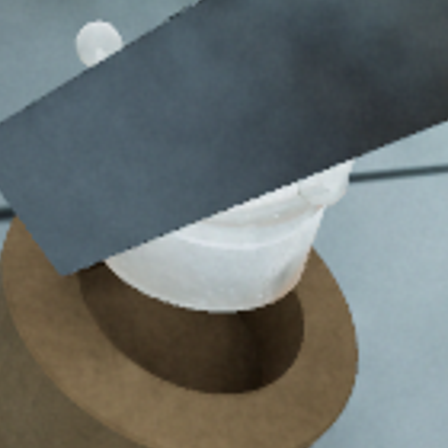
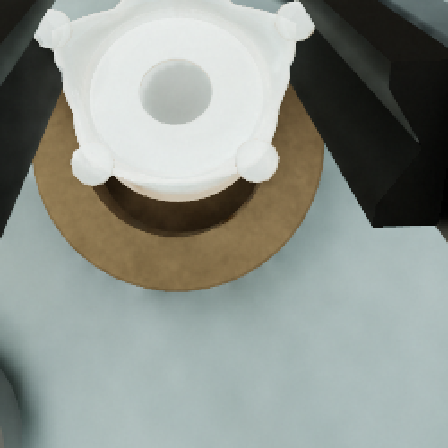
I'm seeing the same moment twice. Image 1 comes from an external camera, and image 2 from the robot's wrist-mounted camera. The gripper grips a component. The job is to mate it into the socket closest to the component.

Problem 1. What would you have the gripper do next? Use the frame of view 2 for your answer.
Tilt the component's rear end 2.1° to the left and 14.4° toward the bottom of the picture, pivoting on its leading end. Move the component 4.4 mm toward the bottom of the picture. Then push it straight in.
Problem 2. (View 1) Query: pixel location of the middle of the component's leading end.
(200, 239)
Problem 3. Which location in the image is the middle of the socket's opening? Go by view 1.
(197, 290)
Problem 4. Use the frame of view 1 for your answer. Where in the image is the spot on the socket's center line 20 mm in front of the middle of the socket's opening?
(241, 218)
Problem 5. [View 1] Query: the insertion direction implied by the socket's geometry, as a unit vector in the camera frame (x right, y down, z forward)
[-0.44, 0.62, 0.65]
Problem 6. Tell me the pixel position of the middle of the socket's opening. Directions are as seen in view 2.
(174, 141)
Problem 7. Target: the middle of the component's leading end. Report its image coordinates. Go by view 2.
(178, 118)
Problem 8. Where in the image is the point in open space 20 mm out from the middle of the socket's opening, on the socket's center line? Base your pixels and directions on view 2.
(167, 133)
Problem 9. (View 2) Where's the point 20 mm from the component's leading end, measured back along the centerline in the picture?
(174, 80)
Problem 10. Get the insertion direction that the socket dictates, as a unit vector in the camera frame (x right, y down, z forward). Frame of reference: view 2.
[0.10, 0.11, 0.99]
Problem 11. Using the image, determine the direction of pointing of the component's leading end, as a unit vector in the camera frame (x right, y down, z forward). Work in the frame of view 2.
[0.06, 0.35, 0.93]
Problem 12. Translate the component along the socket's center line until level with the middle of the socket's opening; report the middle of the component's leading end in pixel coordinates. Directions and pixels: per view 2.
(180, 122)
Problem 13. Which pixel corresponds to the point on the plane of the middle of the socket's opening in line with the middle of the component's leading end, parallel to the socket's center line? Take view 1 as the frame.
(181, 272)
